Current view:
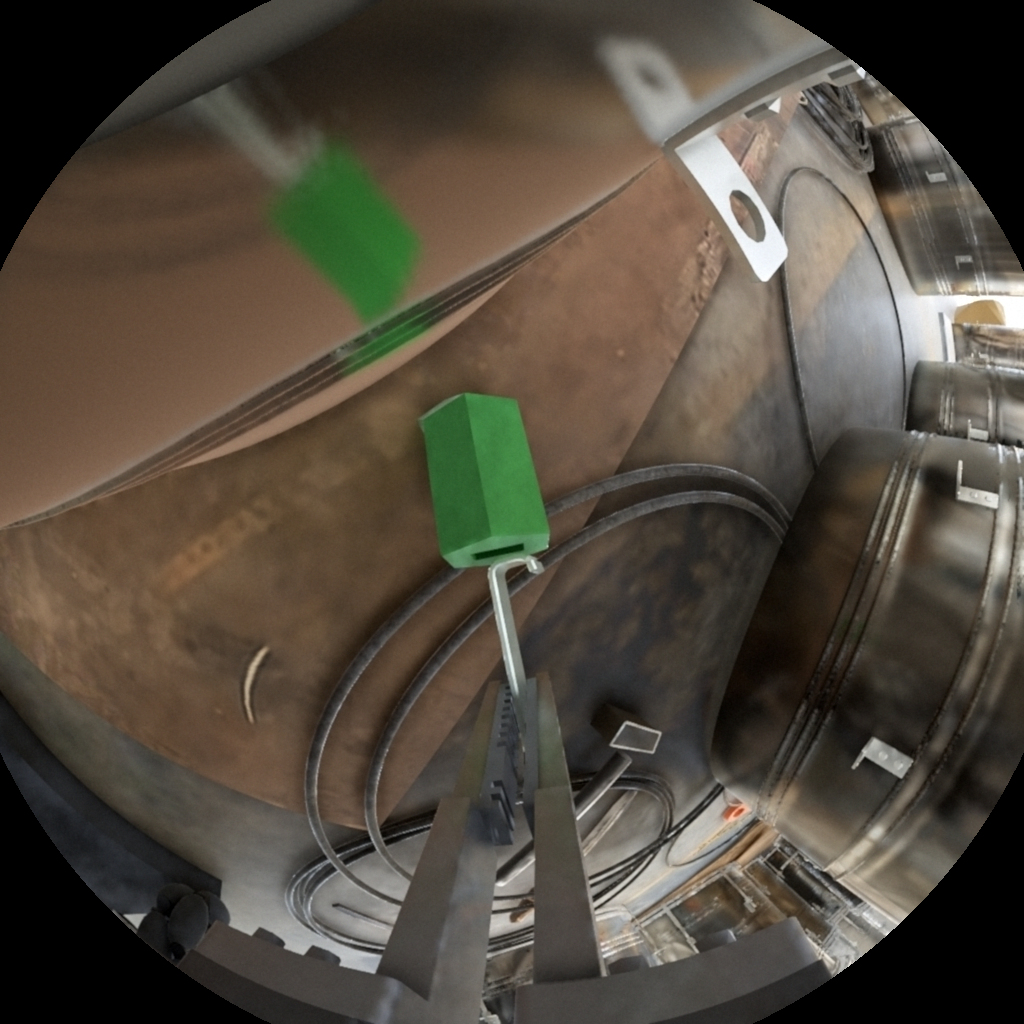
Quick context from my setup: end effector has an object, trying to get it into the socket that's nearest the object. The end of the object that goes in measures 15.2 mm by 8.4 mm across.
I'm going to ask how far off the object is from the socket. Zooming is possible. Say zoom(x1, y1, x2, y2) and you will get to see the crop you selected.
zoom(430, 510, 630, 710)
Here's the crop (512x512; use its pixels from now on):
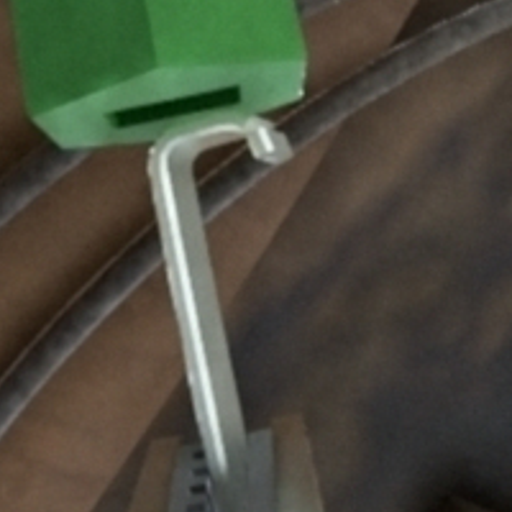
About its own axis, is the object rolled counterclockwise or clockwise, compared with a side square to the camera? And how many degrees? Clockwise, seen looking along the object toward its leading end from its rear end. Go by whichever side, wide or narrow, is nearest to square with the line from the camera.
counterclockwise, 20°
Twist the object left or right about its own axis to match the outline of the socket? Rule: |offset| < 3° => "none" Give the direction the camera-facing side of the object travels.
right
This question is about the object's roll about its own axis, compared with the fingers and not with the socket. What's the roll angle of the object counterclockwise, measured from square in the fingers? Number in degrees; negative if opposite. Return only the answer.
16
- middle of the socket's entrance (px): (174, 108)
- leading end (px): (212, 120)
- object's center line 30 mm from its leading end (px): (264, 373)
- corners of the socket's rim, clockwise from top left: (101, 113), (240, 84), (242, 103), (113, 130)
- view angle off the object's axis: 78°
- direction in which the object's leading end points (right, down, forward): [-0.19, -0.93, 0.32]
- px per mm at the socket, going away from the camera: 2.0
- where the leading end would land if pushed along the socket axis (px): (208, 102)
